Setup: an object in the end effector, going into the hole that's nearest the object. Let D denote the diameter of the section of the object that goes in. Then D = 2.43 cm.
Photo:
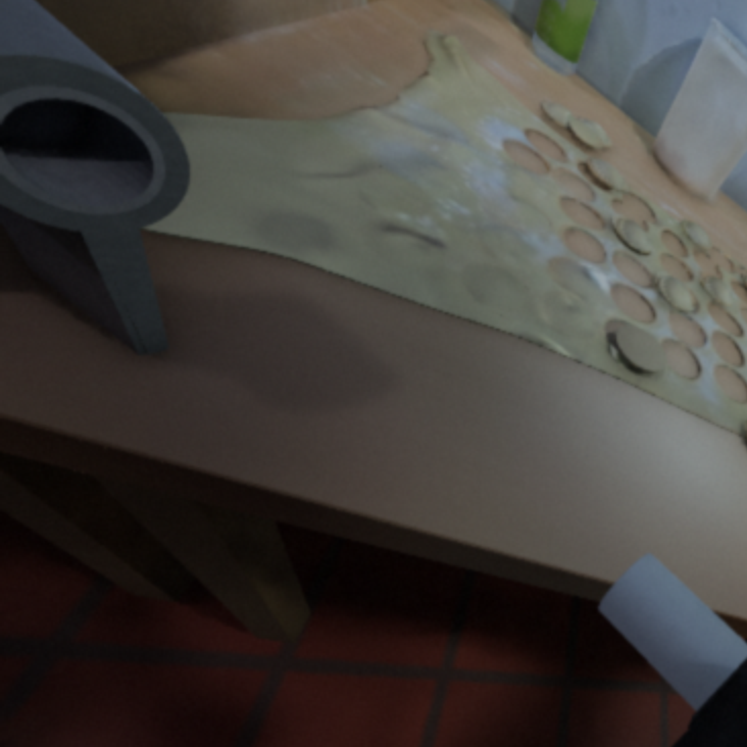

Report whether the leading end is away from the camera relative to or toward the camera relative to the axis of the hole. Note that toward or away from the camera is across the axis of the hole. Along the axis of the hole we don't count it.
away

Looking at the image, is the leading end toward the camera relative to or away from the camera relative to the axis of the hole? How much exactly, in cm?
away, 0.09 cm

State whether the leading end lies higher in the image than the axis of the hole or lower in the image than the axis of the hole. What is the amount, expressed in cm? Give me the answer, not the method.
higher, 0.72 cm

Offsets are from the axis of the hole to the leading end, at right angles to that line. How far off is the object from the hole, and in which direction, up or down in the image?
7.2 mm up

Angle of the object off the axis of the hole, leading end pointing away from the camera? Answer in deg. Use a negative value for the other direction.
21.1
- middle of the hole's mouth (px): (85, 157)
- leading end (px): (625, 580)
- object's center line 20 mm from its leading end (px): (670, 625)
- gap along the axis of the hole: 18.94 cm
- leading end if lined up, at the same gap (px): (611, 599)
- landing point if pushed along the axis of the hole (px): (114, 146)
